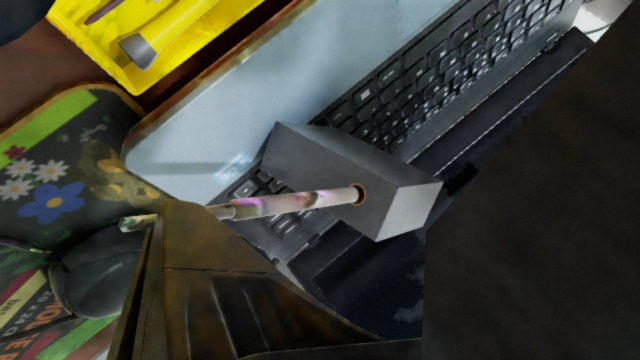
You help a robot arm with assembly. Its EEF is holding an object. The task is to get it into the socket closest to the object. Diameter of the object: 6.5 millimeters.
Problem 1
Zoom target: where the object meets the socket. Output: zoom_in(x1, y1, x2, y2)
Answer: zoom_in(300, 140, 410, 250)
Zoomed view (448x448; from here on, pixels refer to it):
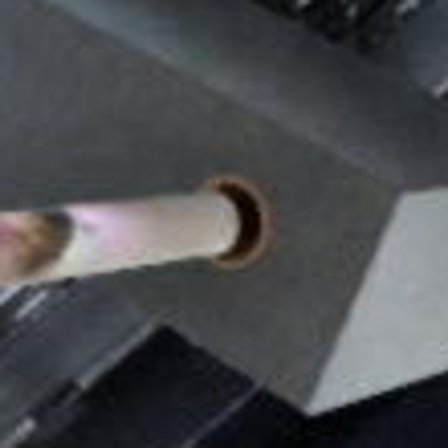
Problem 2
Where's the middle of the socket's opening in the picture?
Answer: (227, 222)
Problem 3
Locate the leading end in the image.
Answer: (216, 222)
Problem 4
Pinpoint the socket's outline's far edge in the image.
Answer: (194, 226)
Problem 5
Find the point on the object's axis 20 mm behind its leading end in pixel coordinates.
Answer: (113, 235)
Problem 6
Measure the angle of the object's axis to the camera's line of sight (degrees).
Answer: 30
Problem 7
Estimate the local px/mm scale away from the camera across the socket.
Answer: 7.7
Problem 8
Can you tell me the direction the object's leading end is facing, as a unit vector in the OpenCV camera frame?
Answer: [0.55, -0.04, 0.83]
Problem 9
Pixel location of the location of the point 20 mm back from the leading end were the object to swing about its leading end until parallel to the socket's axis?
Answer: (111, 236)
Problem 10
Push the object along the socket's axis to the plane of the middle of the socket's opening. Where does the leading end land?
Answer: (272, 214)
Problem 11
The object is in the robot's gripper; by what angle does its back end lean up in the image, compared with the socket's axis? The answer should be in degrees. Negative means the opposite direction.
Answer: 0
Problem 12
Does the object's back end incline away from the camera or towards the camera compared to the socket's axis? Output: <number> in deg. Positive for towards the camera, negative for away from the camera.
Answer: 1
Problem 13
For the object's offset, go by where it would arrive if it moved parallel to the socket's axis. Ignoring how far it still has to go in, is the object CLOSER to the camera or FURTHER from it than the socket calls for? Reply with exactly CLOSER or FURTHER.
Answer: CLOSER
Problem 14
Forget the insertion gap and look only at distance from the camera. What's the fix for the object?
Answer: Move it away from the camera.
